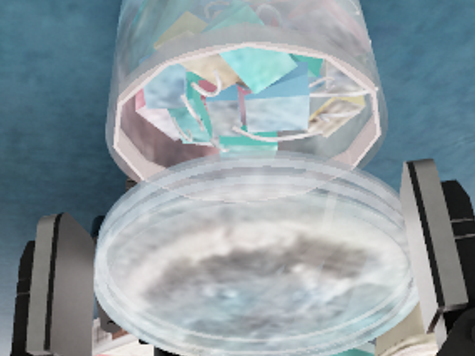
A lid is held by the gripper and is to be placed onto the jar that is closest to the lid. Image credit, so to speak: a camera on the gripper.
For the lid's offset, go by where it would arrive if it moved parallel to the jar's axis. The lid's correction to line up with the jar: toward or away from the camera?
Toward

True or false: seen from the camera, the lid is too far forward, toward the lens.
False

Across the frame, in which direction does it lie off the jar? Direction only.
right

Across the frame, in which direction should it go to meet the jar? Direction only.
left

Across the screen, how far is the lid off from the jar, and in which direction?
1.2 mm to the right

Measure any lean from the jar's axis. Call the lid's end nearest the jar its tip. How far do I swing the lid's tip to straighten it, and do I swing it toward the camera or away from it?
12°, toward the camera

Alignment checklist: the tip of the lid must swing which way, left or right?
left

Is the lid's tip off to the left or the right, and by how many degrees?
The right, 2°

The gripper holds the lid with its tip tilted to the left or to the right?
The tip is tilted to the right.
